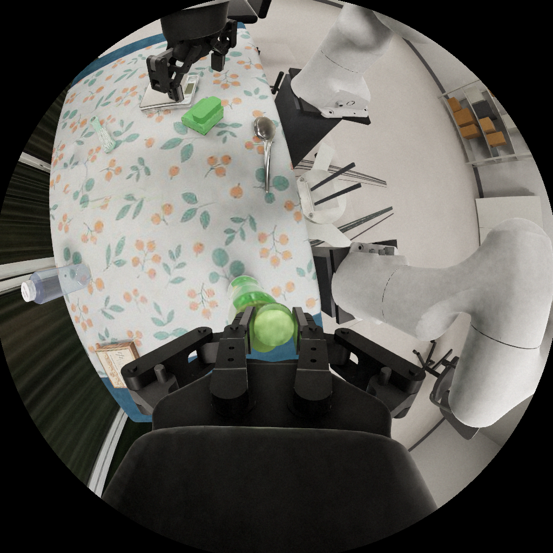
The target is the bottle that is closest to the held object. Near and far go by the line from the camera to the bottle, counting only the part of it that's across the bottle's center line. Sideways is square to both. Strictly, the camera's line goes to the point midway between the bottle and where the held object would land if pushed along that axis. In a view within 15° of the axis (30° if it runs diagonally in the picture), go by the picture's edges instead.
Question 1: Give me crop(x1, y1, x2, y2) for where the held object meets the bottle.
crop(190, 250, 330, 390)
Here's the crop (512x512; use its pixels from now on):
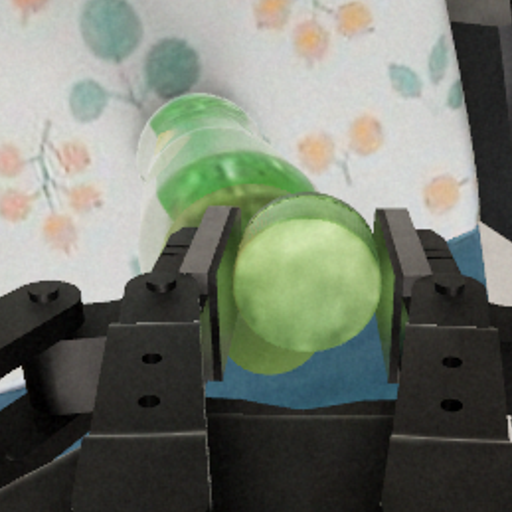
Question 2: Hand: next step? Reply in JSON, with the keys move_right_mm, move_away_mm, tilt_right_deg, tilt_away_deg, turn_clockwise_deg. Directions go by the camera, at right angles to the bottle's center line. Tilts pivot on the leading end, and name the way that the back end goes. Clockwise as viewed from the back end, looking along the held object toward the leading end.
{"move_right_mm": -14.6, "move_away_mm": 17.7, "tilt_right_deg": 13, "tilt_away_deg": 6, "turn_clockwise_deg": 0}
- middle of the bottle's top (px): (273, 329)
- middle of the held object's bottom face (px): (308, 257)
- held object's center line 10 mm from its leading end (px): (307, 275)
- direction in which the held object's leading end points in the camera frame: [0.01, -0.15, 0.99]
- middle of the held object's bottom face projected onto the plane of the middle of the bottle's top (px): (298, 242)
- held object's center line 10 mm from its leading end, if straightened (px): (319, 274)
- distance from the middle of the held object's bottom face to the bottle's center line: 23.0 mm
